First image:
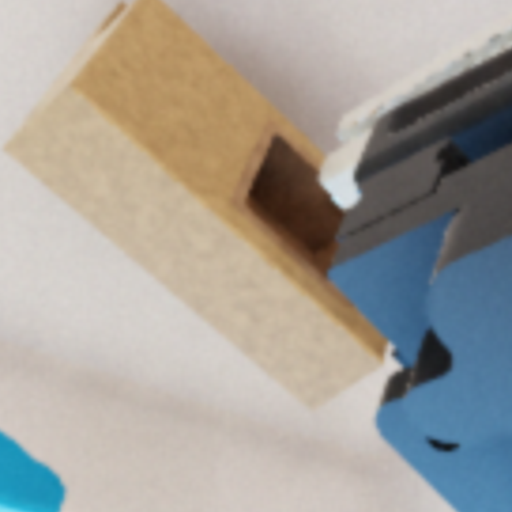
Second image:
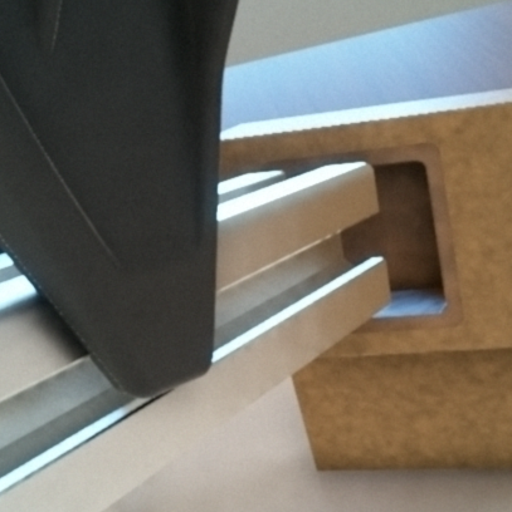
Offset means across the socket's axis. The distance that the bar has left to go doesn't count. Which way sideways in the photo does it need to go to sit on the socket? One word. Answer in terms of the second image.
right
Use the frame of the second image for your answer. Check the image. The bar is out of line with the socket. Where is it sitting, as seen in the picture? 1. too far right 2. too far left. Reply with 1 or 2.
2
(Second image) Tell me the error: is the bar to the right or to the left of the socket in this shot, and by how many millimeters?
To the left, 3 millimeters
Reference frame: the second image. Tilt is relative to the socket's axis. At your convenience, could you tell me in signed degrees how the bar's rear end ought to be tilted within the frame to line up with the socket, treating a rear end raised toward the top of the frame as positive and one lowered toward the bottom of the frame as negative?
-2°
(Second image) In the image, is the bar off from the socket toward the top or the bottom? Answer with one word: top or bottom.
top
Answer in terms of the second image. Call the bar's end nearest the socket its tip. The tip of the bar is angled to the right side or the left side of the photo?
It is angled to the right side.
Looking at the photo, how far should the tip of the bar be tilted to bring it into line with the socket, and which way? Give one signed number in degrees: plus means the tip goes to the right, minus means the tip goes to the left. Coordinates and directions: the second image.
-6°
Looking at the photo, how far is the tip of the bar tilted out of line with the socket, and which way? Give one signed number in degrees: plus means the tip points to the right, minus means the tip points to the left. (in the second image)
6°
